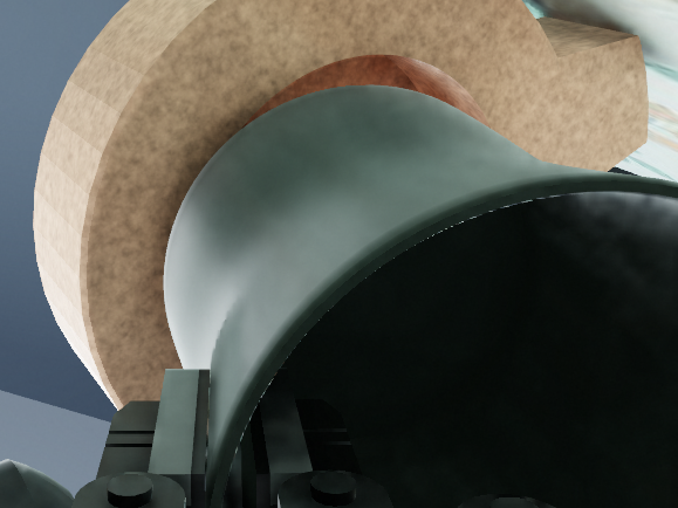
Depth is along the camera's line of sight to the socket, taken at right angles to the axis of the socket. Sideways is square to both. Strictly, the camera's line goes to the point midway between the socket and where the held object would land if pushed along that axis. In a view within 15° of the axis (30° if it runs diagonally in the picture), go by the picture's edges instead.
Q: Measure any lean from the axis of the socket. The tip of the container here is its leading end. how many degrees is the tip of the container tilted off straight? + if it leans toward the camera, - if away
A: -17°

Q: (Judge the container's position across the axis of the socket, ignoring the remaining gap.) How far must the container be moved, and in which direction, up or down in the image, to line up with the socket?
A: 7.3 mm up

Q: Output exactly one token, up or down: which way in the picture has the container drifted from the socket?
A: down

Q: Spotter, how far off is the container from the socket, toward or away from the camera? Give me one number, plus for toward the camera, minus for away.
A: +7.5 mm

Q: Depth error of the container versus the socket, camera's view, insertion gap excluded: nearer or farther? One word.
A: nearer
